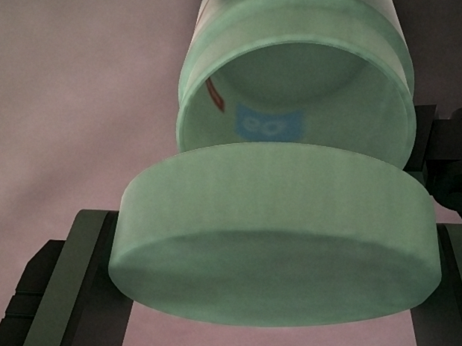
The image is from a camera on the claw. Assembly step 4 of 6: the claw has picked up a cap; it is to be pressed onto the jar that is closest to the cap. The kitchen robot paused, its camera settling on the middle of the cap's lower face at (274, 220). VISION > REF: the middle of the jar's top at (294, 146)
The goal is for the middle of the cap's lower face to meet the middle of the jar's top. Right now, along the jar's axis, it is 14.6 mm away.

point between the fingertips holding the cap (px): (271, 262)
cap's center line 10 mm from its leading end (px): (273, 273)
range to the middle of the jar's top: 10.1 cm
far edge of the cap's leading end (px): (275, 268)
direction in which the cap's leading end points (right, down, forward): [0.05, -0.89, 0.46]
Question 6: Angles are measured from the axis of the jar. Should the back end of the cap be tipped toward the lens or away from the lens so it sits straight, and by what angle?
Toward the lens, 18.7°
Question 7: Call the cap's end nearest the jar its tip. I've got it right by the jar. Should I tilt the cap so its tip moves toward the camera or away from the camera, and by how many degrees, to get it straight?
Tip away from the camera, 18.7°
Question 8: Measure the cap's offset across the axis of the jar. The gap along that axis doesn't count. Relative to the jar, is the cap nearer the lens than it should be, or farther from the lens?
Farther
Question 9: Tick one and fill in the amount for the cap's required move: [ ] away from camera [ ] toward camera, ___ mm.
Toward camera, 5.4 mm
